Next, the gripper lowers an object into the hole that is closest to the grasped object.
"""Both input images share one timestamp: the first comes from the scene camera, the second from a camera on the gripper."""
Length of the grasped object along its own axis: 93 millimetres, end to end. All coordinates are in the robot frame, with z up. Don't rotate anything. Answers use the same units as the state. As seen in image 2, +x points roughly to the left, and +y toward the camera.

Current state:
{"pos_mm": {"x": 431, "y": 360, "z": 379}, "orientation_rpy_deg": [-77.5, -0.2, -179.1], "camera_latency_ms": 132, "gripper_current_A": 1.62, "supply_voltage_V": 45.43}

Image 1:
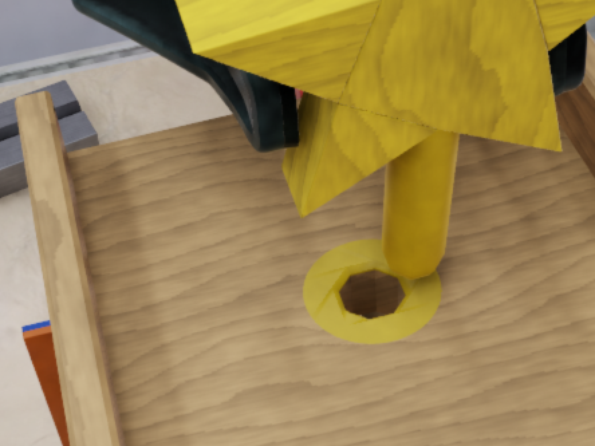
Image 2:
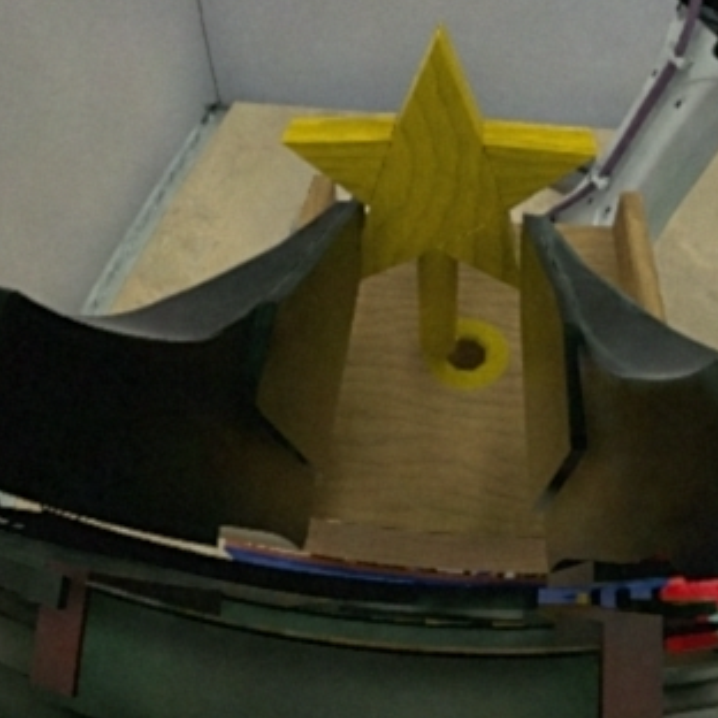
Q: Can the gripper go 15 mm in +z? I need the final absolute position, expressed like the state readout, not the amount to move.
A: {"x": 431, "y": 360, "z": 394}
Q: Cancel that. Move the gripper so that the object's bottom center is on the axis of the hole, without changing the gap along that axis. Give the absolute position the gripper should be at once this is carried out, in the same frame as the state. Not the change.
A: {"x": 423, "y": 359, "z": 379}
